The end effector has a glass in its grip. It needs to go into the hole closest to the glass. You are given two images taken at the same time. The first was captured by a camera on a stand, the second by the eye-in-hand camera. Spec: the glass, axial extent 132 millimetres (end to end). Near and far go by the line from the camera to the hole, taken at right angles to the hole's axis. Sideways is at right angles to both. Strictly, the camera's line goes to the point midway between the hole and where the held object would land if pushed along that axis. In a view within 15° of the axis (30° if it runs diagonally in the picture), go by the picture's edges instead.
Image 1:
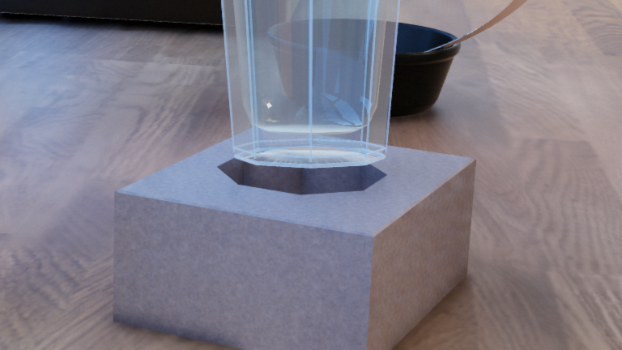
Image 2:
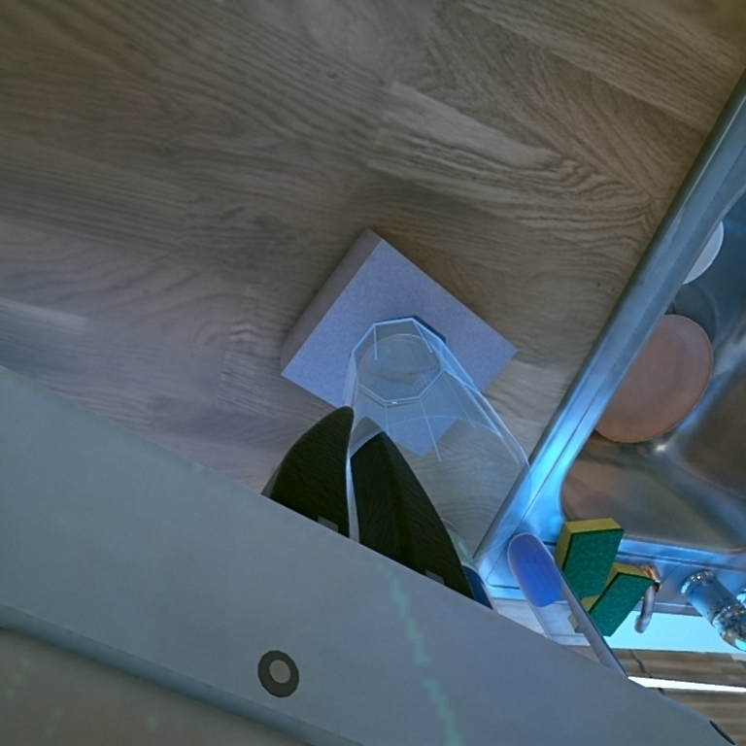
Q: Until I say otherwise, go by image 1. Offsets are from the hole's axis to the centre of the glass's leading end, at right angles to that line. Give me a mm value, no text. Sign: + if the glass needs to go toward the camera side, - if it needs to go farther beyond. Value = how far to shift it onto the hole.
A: 4

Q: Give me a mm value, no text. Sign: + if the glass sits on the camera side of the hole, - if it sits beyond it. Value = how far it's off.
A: -4

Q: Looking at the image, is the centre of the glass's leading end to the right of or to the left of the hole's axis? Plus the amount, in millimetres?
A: right, 3 mm

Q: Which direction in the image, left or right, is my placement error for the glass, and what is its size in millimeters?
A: Right, 3 mm

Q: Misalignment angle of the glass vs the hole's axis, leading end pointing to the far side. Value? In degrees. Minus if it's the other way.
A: -7

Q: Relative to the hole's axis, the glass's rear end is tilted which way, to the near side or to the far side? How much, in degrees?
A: far side, 7°

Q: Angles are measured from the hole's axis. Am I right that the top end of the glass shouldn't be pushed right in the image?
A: No

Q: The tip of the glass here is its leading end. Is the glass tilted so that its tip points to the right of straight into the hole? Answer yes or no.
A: yes
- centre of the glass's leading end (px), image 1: (309, 159)
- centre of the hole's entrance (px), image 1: (302, 170)
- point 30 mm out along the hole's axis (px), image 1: (305, 98)
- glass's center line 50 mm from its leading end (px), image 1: (310, 35)
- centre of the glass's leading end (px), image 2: (397, 361)
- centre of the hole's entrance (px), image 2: (400, 363)
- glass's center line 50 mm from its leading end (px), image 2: (407, 398)
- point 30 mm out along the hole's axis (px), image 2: (411, 383)
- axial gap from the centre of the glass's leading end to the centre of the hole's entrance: 4 mm
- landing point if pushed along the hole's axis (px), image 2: (396, 358)
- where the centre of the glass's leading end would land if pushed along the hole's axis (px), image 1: (309, 168)

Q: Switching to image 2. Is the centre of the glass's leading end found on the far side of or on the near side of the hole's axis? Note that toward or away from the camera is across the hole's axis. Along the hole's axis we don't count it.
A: near side

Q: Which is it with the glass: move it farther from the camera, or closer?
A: Move it farther from the camera, 5 mm.
